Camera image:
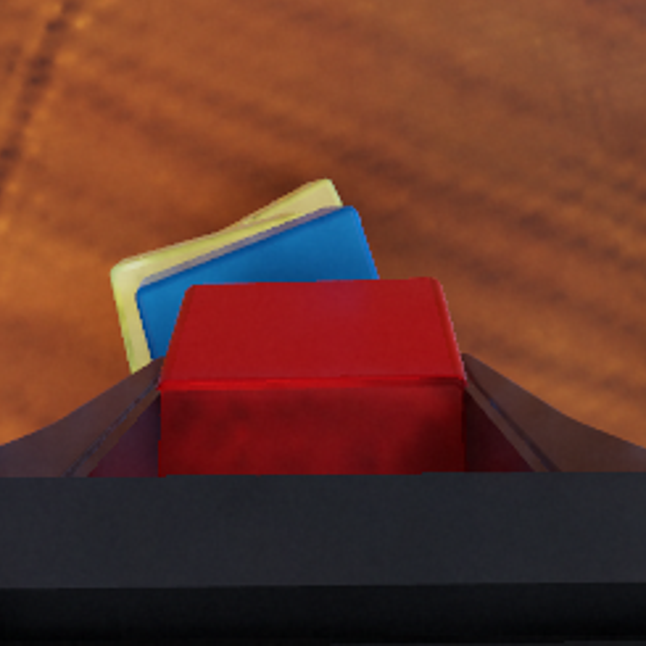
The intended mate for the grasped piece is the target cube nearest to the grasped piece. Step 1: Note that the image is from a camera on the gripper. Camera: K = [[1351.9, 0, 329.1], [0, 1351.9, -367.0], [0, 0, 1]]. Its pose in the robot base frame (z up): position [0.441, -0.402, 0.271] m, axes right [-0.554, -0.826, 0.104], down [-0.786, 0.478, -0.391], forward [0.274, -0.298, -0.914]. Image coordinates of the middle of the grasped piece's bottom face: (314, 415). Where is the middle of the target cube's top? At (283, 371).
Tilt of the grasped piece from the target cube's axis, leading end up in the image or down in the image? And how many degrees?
15° up

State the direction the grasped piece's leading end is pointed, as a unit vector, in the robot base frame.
[0.17, -0.22, -0.96]

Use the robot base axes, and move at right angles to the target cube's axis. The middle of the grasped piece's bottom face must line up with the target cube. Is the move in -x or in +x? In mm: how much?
4.8 mm +x

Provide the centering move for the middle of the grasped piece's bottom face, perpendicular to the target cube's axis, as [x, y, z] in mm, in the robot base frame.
[4.8, 0.5, 0.0]

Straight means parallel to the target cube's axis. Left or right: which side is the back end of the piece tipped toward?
Left

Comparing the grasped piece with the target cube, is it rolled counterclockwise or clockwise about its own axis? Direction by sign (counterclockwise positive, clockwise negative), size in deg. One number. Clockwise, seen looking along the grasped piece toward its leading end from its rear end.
-18

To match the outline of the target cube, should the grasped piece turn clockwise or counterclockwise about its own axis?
counterclockwise

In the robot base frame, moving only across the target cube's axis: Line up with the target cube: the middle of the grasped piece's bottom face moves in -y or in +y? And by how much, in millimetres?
0.5 mm +y

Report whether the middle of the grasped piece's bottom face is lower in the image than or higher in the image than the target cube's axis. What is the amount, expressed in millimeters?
3.8 mm lower

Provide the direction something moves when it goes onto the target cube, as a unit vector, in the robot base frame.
[0.00, 0.00, -1.00]

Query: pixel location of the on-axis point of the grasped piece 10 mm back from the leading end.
(314, 456)

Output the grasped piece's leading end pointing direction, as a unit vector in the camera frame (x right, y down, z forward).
[-0.01, 0.14, 0.99]

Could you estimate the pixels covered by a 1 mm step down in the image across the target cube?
9.5

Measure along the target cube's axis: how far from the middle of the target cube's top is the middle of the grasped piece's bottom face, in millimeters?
Hard to tell from nearly end-on: about 0 to 19 mm. A look from the side would help.

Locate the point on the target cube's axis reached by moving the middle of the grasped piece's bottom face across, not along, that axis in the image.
(288, 377)

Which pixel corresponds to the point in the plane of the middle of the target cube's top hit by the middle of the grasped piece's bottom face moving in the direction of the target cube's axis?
(309, 407)

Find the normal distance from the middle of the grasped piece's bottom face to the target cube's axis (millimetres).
4.9
